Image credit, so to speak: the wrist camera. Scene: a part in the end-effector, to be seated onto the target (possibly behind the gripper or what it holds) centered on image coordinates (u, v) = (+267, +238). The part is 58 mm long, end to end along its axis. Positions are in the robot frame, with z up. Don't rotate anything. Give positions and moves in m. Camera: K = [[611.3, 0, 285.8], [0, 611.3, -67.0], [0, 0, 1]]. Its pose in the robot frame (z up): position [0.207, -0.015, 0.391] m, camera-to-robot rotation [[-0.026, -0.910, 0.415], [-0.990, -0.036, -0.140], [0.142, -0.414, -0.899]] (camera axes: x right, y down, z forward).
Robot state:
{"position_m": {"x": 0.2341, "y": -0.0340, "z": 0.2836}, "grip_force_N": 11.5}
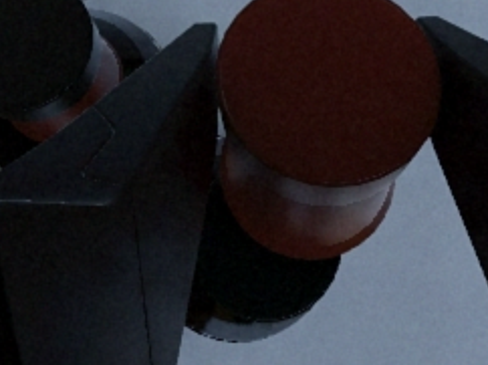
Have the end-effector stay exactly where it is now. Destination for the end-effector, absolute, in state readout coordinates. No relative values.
{"x": 0.2341, "y": -0.0340, "z": 0.2836}
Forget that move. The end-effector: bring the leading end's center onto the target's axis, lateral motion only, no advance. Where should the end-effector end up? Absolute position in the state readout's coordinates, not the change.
{"x": 0.2196, "y": -0.0255, "z": 0.2836}
